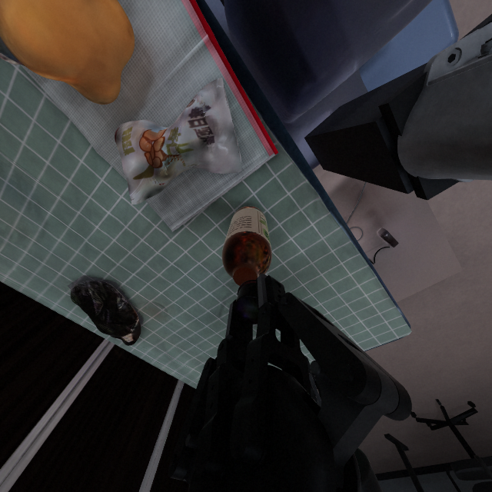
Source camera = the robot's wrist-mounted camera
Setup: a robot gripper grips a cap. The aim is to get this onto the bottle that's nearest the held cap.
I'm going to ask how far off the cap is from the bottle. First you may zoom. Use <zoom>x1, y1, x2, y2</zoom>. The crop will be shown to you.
<zoom>220, 230, 320, 330</zoom>
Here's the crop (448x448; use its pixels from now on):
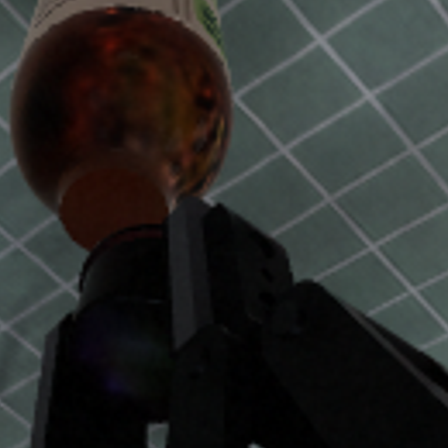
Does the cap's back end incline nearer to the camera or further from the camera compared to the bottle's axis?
nearer
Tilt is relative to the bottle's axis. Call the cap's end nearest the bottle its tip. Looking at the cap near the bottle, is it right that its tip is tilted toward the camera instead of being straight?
No
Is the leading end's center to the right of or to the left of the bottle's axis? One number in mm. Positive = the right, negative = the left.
10.6
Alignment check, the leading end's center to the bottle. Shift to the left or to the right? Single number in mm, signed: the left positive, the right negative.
10.6
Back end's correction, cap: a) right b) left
a
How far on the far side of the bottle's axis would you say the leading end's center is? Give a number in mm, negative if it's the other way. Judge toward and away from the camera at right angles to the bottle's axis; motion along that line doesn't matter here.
-2.7
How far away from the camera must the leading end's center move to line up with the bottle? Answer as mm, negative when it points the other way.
2.7
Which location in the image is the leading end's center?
x=159, y=292
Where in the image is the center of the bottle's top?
x=114, y=214
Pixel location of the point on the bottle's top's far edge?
x=113, y=256
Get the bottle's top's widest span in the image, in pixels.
110
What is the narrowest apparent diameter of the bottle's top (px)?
87
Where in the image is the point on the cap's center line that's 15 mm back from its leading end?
x=149, y=342
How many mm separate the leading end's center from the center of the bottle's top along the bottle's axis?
28.7 mm
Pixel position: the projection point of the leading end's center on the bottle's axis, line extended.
x=108, y=300
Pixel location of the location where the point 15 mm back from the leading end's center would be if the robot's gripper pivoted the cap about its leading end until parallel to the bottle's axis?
x=160, y=348
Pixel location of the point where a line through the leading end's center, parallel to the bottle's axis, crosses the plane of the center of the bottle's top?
x=158, y=206
